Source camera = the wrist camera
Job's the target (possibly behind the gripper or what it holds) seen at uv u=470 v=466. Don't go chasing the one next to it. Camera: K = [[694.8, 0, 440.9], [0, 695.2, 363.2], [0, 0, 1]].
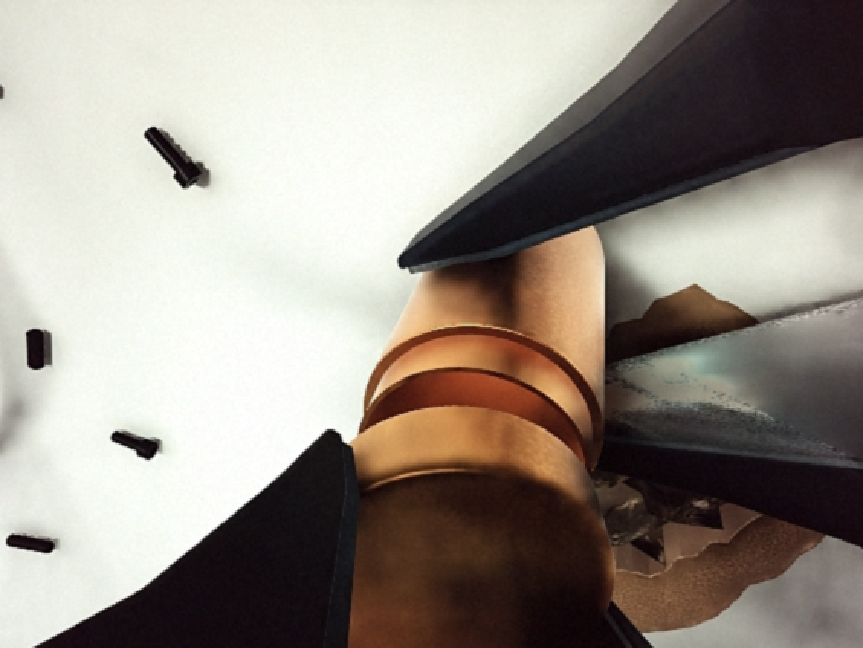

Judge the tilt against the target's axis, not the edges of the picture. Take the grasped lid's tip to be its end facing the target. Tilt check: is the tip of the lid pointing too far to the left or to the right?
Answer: left

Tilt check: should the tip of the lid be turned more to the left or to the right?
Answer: right

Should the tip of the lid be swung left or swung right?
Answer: It should be swung right.

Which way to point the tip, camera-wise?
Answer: Toward the camera.

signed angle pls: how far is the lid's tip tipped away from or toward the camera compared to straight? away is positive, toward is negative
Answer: +6°
